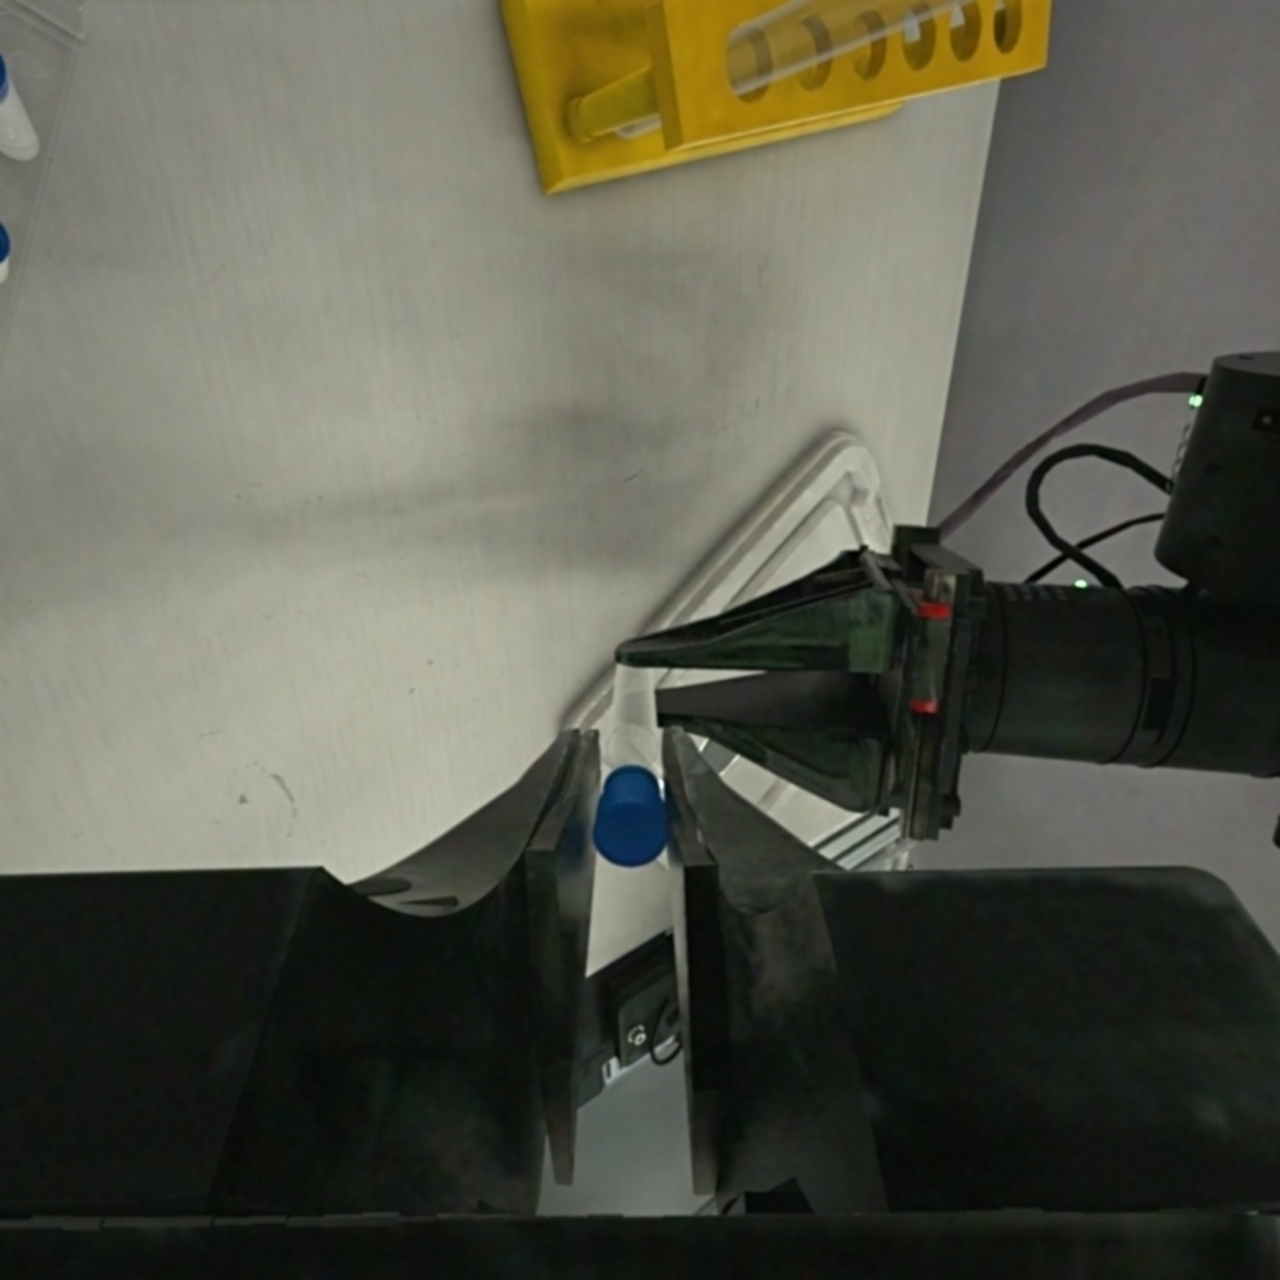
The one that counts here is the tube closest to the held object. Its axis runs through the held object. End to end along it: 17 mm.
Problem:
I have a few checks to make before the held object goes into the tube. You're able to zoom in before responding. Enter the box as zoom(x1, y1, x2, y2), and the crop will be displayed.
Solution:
zoom(530, 650, 760, 880)
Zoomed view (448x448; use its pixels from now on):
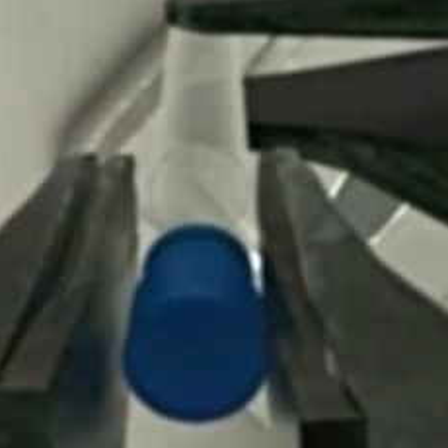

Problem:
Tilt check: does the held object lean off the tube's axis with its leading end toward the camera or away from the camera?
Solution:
toward

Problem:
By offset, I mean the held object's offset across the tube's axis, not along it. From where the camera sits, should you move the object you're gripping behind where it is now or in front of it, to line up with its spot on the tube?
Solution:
Behind

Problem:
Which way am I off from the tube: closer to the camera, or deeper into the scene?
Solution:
Closer to the camera.
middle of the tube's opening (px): (200, 191)
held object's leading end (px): (198, 266)
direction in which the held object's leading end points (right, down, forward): [0.01, -0.30, 0.95]
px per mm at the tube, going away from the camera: 7.7
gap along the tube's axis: 29.3 mm
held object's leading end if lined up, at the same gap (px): (198, 308)
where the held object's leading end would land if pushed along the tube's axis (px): (200, 155)
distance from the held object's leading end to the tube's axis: 4.6 mm
